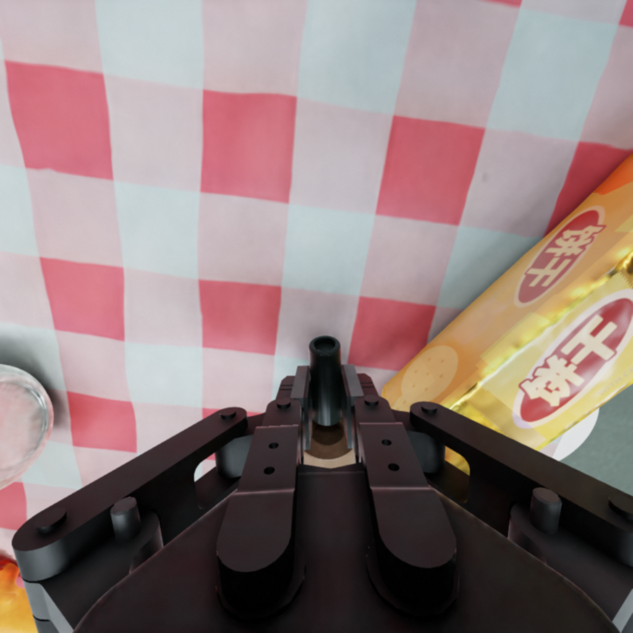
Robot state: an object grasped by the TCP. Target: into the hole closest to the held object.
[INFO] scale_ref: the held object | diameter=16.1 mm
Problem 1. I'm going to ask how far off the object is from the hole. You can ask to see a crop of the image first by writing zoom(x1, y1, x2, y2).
zoom(230, 310, 410, 490)
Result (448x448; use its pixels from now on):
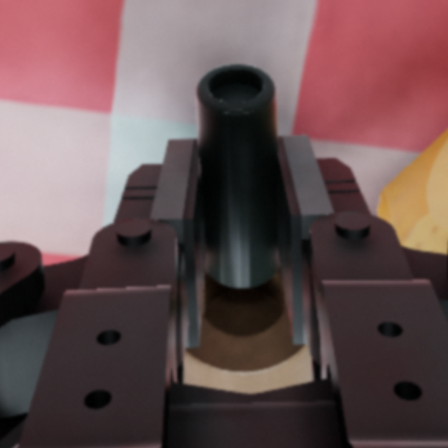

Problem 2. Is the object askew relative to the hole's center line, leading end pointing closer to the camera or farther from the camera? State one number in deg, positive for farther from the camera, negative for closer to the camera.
-4

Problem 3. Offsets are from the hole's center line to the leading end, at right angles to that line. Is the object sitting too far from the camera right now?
Yes

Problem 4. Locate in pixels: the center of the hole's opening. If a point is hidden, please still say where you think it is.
(242, 295)

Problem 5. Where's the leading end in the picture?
(242, 256)

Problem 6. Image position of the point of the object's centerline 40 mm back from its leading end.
(236, 101)

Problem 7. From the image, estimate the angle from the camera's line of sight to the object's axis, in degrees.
41 degrees

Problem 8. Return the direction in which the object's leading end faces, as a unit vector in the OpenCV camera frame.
[0.04, 0.85, 0.52]

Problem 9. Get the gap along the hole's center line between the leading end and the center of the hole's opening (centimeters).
0.64 cm

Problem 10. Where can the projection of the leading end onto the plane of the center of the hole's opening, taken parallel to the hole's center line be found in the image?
(242, 275)

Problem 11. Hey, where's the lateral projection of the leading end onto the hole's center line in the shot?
(241, 276)
